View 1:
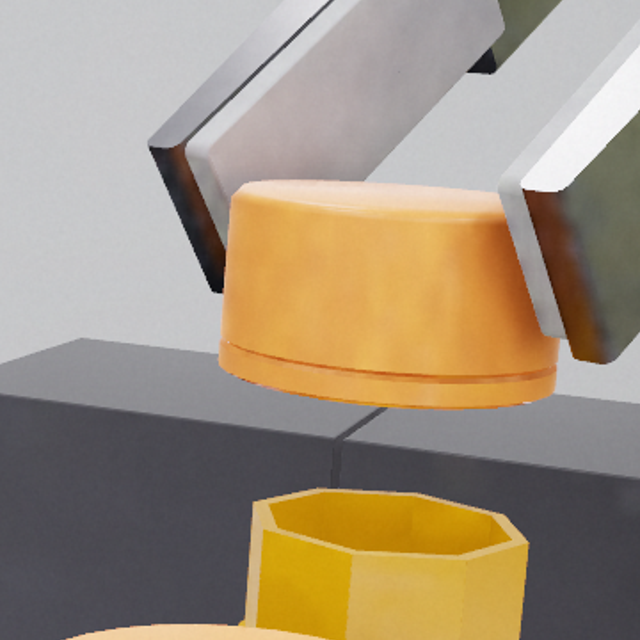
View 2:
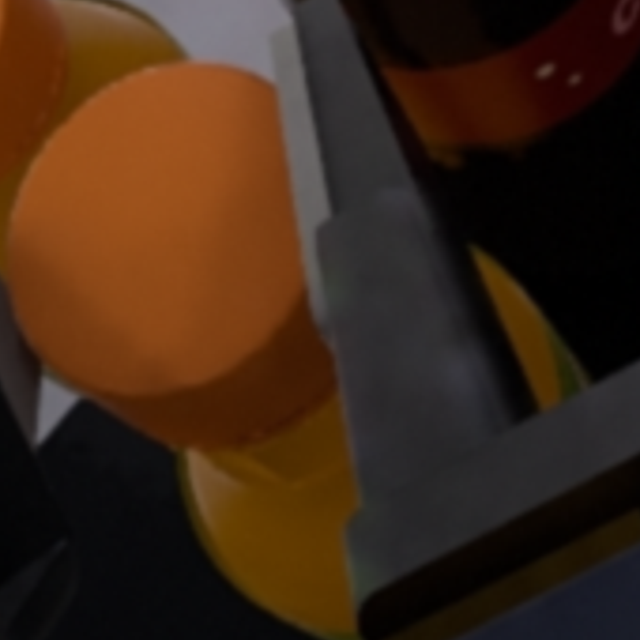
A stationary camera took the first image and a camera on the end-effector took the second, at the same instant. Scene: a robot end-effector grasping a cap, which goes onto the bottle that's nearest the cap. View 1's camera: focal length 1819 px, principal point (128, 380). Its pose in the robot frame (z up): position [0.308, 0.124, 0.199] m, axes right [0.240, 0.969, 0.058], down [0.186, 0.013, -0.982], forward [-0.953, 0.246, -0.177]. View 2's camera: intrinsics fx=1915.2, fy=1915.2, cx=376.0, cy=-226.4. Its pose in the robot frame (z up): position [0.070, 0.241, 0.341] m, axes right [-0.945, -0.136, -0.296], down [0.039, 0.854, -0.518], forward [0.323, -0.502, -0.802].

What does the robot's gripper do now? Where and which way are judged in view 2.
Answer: Shift the cap 3 mm left. Then guide it straight on.
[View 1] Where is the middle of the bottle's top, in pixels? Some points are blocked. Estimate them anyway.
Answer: (387, 521)
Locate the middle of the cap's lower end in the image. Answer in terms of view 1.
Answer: (384, 377)
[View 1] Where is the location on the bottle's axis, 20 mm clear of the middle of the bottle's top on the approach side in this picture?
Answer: (404, 317)
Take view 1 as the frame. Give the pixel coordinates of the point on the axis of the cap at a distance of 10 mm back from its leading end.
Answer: (393, 275)
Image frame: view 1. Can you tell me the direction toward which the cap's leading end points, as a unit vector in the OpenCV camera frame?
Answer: [-0.06, 0.98, 0.18]
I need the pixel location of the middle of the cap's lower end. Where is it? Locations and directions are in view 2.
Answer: (232, 281)
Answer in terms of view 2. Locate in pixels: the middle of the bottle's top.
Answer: (250, 321)
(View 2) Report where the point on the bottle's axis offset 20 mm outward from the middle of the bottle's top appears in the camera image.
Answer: (177, 261)
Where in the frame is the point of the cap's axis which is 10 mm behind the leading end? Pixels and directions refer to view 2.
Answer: (193, 248)
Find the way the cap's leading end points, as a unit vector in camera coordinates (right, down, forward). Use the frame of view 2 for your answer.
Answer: [0.30, 0.52, 0.80]
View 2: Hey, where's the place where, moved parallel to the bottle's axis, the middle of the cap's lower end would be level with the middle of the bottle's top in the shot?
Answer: (279, 321)
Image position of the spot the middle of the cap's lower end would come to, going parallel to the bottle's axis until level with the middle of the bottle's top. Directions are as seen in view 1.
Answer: (373, 513)
